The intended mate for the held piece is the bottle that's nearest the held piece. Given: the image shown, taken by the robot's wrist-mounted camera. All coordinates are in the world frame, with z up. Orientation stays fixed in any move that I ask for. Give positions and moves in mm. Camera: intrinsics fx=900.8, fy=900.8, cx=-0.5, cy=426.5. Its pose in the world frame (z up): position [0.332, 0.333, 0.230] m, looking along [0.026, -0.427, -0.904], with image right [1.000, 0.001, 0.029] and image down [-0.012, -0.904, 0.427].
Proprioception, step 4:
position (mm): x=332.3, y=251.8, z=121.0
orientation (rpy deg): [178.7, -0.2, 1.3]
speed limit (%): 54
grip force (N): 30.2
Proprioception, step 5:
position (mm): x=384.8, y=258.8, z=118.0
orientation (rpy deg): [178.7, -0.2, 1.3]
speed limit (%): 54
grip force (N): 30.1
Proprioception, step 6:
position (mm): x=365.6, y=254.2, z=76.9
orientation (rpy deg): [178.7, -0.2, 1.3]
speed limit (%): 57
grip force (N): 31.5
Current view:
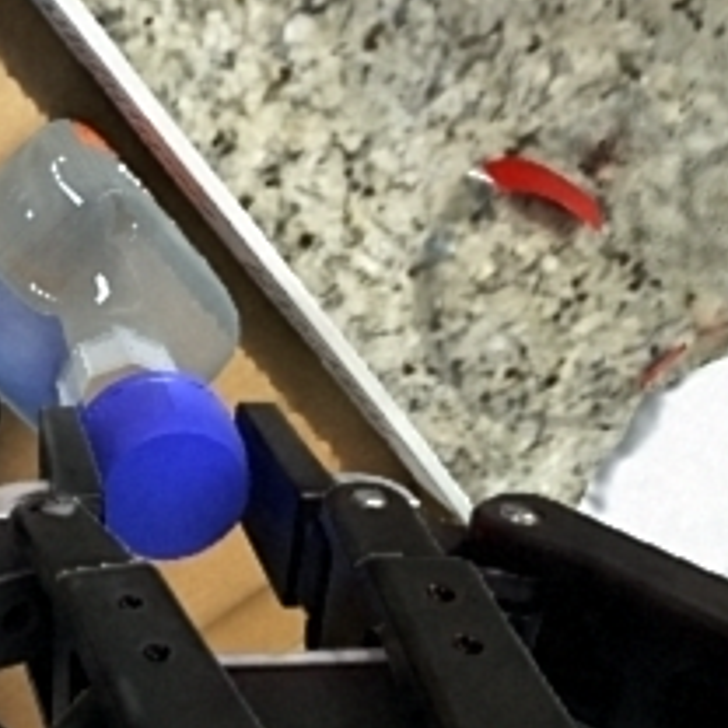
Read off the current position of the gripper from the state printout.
x=365.6, y=254.2, z=76.9
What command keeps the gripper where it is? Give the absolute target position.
x=365.6, y=254.2, z=76.9
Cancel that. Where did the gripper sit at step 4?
x=332.3, y=251.8, z=121.0
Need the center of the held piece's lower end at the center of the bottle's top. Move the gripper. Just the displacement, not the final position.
x=-2.7, y=1.5, z=-10.6
